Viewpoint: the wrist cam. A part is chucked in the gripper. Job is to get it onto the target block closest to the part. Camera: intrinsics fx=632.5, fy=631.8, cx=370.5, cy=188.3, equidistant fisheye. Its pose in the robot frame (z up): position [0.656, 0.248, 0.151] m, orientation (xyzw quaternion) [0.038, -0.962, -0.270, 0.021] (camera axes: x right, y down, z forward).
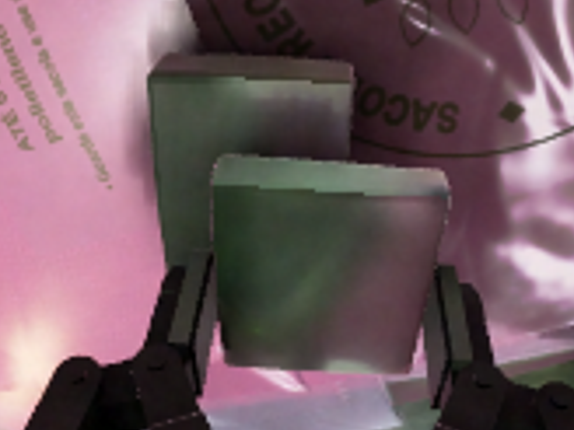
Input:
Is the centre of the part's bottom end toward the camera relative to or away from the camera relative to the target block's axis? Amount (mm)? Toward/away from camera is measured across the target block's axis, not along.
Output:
11 mm away
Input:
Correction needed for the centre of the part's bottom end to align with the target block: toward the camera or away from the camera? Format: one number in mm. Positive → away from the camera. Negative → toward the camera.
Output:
-11
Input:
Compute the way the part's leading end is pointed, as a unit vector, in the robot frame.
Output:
[0.02, -0.07, -1.00]
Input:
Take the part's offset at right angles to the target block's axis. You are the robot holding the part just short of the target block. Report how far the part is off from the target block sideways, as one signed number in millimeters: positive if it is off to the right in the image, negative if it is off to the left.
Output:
+24 mm
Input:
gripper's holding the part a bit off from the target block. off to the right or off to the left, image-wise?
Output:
to the right
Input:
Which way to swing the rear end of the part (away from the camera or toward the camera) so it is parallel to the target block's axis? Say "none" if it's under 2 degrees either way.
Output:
toward
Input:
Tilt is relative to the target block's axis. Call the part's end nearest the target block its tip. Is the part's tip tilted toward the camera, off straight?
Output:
Yes.
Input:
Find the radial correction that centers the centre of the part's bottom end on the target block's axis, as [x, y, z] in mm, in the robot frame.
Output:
[22.9, -13.6, 0.0]
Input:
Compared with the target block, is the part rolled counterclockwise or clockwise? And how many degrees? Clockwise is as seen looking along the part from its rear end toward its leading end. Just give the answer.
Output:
1 degree clockwise
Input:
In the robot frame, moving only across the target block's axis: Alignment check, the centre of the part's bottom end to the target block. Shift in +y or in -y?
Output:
-y
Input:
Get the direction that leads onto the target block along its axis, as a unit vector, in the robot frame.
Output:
[0.00, 0.00, -1.00]
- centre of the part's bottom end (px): (323, 261)
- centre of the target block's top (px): (247, 207)
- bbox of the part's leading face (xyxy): [216, 151, 445, 345]
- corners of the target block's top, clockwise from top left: (143, 73), (354, 83), (336, 315), (168, 303)
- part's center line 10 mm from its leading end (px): (323, 285)
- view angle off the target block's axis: 34 degrees
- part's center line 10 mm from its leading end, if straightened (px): (322, 283)
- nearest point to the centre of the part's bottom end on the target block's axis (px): (244, 218)
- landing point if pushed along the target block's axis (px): (324, 250)
